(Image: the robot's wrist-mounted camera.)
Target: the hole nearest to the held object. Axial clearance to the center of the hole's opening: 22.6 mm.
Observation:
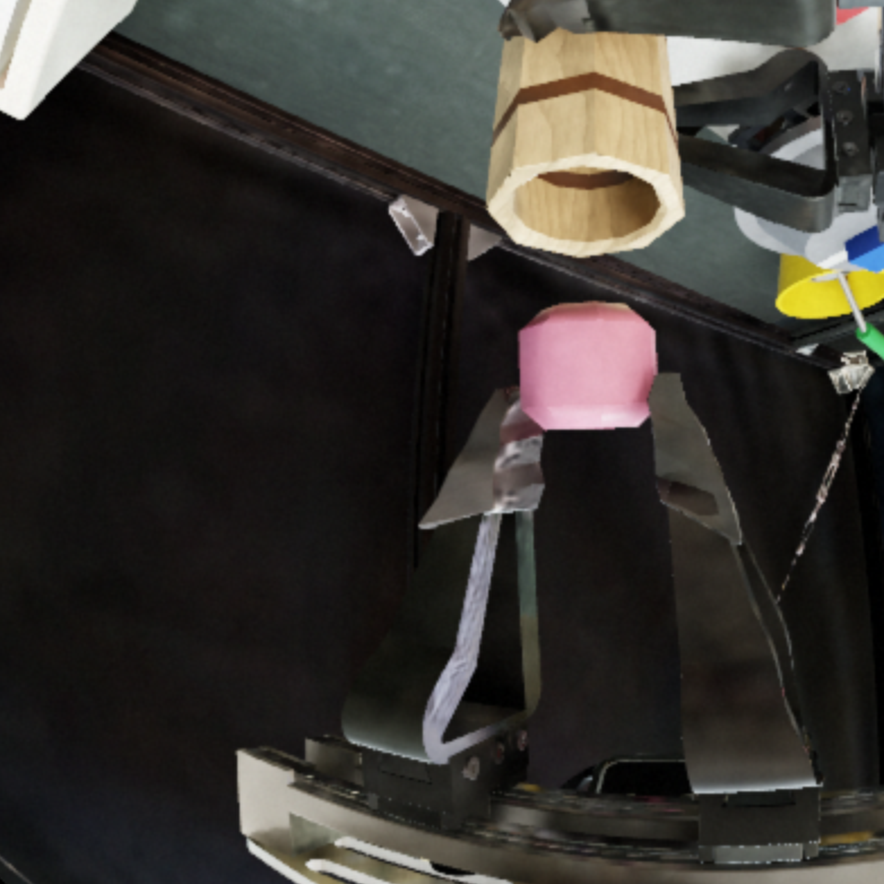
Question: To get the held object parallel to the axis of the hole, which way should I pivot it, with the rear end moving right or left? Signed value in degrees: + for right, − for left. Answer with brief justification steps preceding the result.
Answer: Leading end at [587, 310]
20 mm back along its center line: [591, 404]
If it were straight, that would be at [589, 402]
The difference has a component of 2.0 px right
At about 4.89 px/mm, that's 2.0 / 4.89 = 0.4 mm
Its rear end leans asin(0.4 / 20) = 1° that way, so its leading end points left
Final answer: -1
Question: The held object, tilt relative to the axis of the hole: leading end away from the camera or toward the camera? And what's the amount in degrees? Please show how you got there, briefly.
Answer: If it were straight, the held object would be seen about 68° from end-on
It's seen about 79° from end-on
Its rear end leans 79 - 68 = 11° away from the camera, so its leading end points toward the camera
Final answer: toward, 11 degrees
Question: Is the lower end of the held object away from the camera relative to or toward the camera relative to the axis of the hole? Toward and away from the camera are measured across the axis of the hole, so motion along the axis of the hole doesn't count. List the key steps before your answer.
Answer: Leading end at [587, 310], hole at [586, 212]
Gap along the axis ≈ 22.6 mm
Pushed straight in, it lands at [586, 219]
Its miss has a component of 6.5 px away from the camera
Scale that way ≈ 2.25 px/mm
Offset = 6.5 / 2.25 = 2.9 mm
Final answer: away
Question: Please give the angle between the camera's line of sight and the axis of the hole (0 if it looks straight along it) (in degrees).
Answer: 59 degrees
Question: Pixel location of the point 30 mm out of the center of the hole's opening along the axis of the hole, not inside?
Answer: [587, 338]
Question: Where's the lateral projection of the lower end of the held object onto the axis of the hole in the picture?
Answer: [587, 305]
